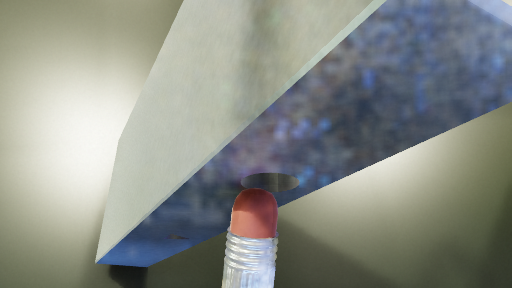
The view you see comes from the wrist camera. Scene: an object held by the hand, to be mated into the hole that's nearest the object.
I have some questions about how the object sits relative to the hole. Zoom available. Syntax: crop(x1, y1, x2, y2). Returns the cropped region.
crop(180, 140, 320, 280)
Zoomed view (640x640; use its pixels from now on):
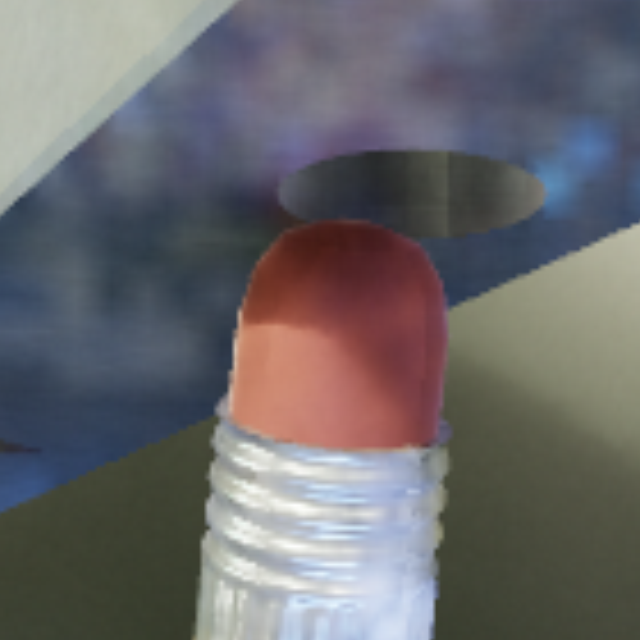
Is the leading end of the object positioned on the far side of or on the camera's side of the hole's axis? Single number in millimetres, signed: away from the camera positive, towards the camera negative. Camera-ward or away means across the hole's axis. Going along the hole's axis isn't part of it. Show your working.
Leading end at (354, 223), hole at (411, 197)
Gap along the axis ≈ 0.7 mm
Pushed straight in, it lands at (354, 201)
Its miss has a component of 5.3 px away from the camera
Scale that way ≈ 10.49 px/mm
Offset = 5.3 / 10.49 = 0.5 mm
So: 0.5
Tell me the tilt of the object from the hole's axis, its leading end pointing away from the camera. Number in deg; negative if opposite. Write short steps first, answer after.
If it were straight, the object would be seen about 72° from end-on
It's seen about 98° from end-on
Its rear end leans 98 - 72 = 26° away from the camera, so its leading end points towards the camera
So: -26
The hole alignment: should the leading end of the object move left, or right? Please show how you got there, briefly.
Leading end at (354, 223), hole at (411, 197)
Gap along the axis ≈ 0.7 mm
Pushed straight in, it lands at (354, 201)
Its miss has a component of 56.7 px left
Scale that way ≈ 31.64 px/mm
Offset = 56.7 / 31.64 = 1.8 mm
So: right
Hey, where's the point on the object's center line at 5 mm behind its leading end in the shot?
(338, 380)
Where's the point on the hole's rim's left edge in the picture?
(276, 195)
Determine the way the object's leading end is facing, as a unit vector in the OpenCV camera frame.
[0.10, -0.99, -0.03]
